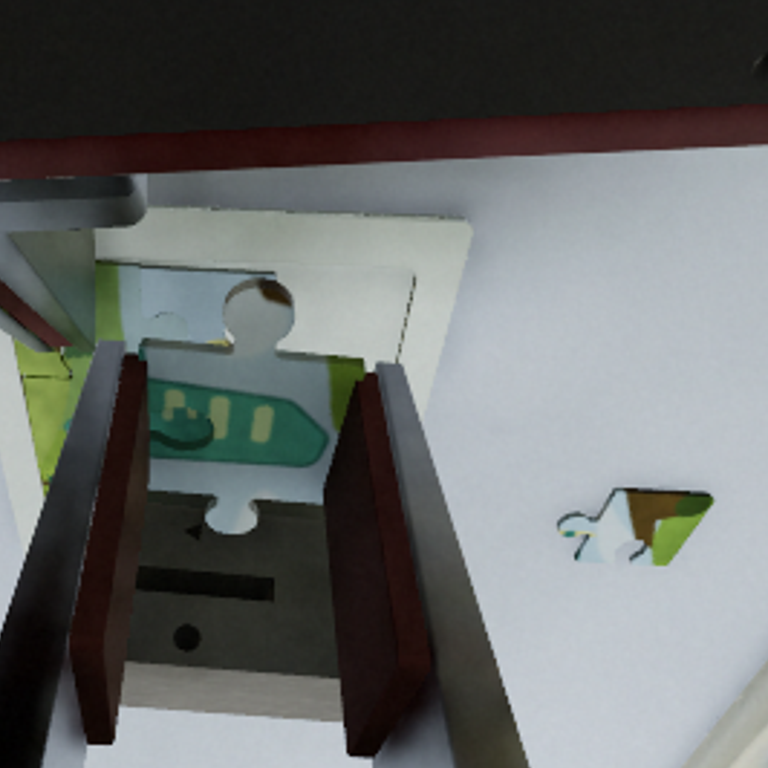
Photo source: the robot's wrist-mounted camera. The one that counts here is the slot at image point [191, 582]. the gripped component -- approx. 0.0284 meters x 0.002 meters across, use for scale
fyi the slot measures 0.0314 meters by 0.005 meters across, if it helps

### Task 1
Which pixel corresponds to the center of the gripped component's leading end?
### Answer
(229, 529)
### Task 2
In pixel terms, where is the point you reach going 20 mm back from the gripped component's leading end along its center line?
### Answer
(240, 451)
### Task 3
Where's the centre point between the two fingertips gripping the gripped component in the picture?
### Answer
(243, 425)
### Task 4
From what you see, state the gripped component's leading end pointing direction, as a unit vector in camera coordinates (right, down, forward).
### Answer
[-0.09, 0.63, 0.77]
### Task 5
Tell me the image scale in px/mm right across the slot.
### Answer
5.4
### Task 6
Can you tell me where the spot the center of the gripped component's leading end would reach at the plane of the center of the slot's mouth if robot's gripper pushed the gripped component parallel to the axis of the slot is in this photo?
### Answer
(217, 575)
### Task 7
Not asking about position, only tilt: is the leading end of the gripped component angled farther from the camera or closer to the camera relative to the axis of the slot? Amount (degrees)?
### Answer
5.2° closer
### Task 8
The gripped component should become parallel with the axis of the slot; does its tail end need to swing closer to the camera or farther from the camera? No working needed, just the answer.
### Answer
closer
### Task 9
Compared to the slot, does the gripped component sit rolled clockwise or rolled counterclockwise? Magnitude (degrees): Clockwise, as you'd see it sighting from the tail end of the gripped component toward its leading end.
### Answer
0.7° clockwise
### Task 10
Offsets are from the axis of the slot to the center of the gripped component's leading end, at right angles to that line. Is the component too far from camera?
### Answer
Yes
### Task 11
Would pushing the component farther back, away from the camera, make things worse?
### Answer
Yes
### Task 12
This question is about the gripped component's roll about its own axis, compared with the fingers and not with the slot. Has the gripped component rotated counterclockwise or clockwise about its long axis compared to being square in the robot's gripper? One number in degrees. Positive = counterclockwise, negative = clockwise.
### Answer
-1.3
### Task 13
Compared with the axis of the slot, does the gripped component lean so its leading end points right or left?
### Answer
right
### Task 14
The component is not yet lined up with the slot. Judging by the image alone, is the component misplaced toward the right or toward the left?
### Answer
Toward the right
